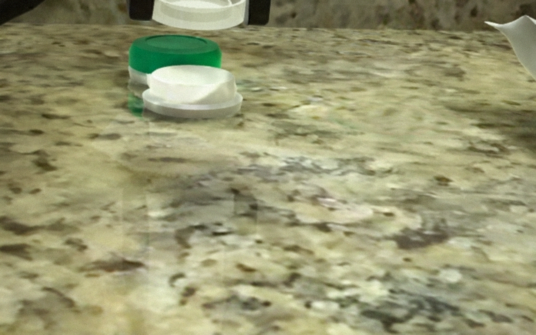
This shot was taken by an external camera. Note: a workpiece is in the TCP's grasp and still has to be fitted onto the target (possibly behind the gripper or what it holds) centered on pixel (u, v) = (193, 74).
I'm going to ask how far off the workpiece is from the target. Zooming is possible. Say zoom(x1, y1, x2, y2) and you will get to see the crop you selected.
zoom(130, 0, 280, 150)
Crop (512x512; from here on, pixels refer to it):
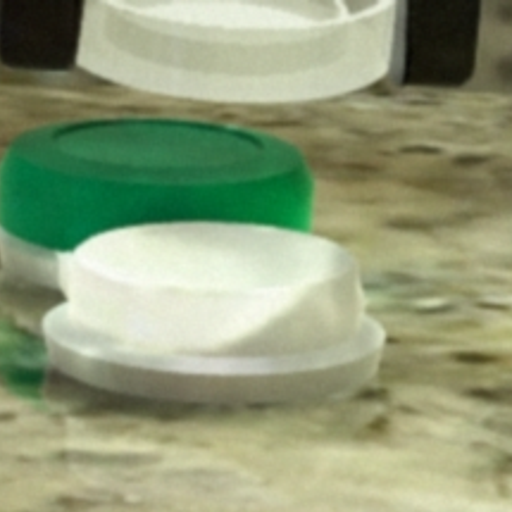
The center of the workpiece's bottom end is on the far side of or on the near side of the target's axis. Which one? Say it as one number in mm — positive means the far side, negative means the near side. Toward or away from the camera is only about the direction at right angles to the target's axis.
1.7
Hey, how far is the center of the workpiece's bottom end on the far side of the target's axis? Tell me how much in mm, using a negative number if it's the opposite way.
1.7
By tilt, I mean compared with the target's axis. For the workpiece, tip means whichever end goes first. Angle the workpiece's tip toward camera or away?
toward
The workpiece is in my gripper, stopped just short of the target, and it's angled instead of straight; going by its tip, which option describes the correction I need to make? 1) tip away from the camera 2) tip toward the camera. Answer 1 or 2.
2
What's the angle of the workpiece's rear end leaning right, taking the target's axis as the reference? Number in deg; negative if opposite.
1
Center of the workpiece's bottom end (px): (226, 47)
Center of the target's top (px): (216, 254)
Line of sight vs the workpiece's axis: 72 deg
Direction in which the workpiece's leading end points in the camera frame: [-0.09, 0.90, 0.44]
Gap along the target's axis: 19.3 mm
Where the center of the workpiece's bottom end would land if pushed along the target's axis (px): (217, 249)
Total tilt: 6 deg
